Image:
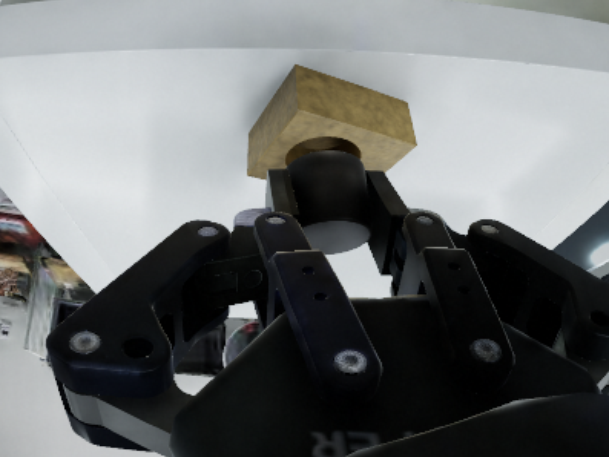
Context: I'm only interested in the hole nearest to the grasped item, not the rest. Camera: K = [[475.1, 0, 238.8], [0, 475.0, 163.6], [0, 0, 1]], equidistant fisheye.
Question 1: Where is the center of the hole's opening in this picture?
(323, 159)

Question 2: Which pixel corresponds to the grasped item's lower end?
(323, 173)

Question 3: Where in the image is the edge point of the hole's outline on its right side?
(361, 156)

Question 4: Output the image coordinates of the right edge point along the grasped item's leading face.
(365, 169)

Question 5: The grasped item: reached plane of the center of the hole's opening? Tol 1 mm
No

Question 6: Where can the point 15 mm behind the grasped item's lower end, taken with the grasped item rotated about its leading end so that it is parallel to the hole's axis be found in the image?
(326, 210)

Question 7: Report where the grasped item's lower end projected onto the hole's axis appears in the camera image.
(325, 192)

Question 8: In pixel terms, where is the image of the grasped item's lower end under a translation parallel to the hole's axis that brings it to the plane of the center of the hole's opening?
(321, 139)

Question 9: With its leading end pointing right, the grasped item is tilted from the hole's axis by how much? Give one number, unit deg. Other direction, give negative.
-1.1

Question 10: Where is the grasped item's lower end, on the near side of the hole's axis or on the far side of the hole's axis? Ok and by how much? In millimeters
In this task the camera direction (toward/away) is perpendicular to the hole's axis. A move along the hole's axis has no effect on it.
14.1 mm to the near side
